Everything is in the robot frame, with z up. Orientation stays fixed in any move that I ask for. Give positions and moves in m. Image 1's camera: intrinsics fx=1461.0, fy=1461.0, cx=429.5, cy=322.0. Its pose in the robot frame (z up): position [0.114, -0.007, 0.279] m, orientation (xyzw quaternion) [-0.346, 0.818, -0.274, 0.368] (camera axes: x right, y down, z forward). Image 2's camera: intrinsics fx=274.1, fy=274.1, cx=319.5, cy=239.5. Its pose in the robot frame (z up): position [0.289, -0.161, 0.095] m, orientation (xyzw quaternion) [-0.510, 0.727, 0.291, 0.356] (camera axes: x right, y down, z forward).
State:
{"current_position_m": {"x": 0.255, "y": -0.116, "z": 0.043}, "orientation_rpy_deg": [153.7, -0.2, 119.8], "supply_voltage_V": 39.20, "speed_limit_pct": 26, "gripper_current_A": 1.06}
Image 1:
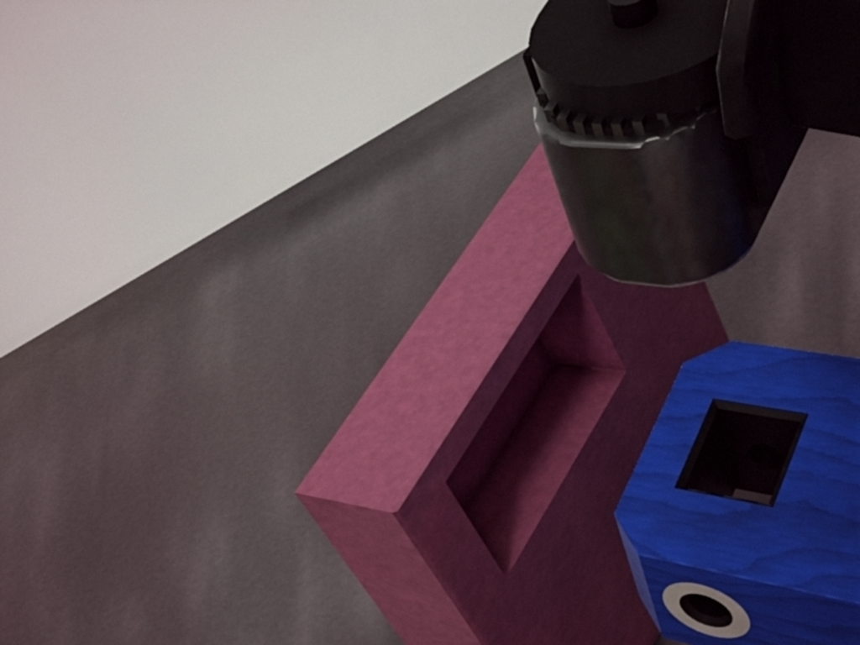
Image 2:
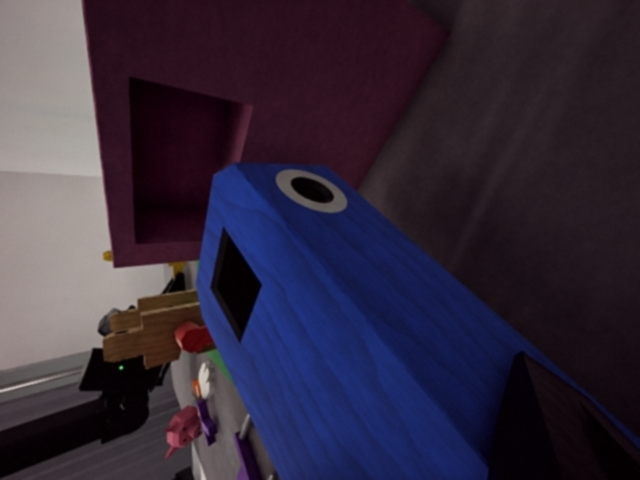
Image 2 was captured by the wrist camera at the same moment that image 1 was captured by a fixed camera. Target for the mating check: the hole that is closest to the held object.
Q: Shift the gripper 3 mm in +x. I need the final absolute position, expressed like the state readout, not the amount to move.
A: {"x": 0.258, "y": -0.116, "z": 0.043}
